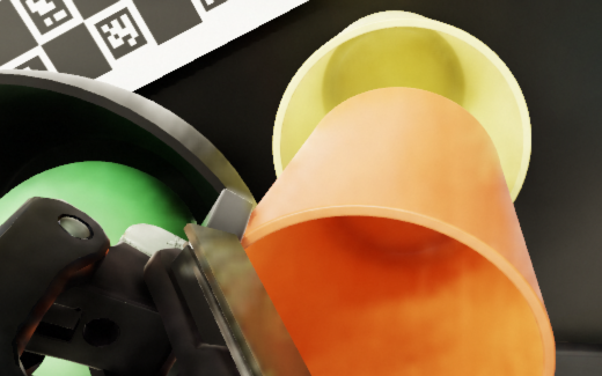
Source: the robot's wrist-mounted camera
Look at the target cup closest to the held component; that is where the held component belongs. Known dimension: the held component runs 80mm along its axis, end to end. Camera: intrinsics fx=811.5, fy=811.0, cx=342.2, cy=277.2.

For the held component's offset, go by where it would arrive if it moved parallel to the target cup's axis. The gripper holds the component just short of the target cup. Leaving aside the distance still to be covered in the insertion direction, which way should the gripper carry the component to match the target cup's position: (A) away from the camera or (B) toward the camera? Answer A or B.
B

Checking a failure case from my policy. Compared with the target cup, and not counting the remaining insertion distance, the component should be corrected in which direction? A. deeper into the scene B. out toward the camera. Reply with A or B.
B

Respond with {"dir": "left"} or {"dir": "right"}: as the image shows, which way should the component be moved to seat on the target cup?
{"dir": "right"}

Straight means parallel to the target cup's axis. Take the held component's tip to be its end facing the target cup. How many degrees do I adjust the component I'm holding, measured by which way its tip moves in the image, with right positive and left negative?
-8.5°

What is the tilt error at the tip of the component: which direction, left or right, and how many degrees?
Right, 8.5°

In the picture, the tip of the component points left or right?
right

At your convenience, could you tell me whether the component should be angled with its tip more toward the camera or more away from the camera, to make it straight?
Away

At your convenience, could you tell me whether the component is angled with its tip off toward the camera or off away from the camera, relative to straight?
Toward

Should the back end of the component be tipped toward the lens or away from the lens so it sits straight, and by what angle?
Toward the lens, 8.4°
